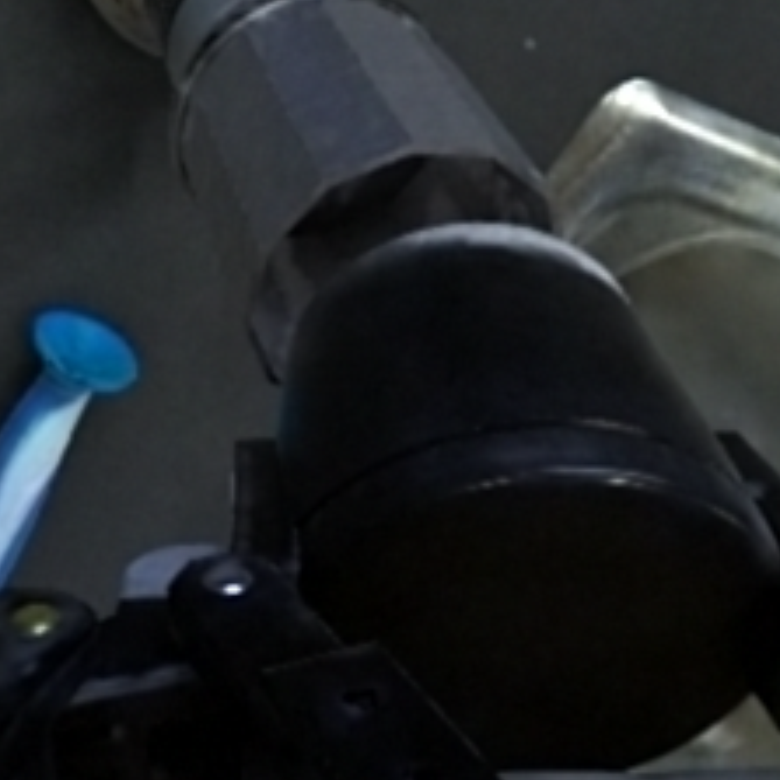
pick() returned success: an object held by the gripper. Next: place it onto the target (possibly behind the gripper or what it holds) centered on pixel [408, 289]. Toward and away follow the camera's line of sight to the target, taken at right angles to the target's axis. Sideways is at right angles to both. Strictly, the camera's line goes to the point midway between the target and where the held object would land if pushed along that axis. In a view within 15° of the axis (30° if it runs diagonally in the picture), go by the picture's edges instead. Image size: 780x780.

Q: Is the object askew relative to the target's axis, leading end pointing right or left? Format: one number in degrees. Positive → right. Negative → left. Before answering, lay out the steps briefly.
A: Leading end at [457, 363]
50 mm back along its center line: [518, 650]
If it were straight, that would be at [614, 641]
The difference has a component of 87.7 px left
At about 8.82 px/mm, that's 87.7 / 8.82 = 9.9 mm
Its tail end leans asin(9.9 / 50) = 11° that way, so its leading end points right
Answer: 11

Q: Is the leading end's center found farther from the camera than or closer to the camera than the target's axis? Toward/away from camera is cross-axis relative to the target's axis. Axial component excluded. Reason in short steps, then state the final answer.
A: Leading end at [457, 363], target at [408, 289]
Gap along the axis ≈ 8.6 mm
Pushed straight on, it lands at [436, 326]
Its miss has a component of 46.0 px farther from the camera
Scale that way ≈ 4.9 px/mm
Offset = 46.0 / 4.9 = 9.4 mm
Answer: farther

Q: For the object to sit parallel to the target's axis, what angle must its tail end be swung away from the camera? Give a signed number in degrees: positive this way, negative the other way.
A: 6

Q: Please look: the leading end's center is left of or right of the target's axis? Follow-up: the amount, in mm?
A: right, 1.0 mm
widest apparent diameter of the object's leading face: 352 px
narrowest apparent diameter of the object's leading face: 261 px
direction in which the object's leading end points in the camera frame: [0.00, -0.63, 0.78]
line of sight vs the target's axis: 43 deg
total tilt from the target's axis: 13 deg
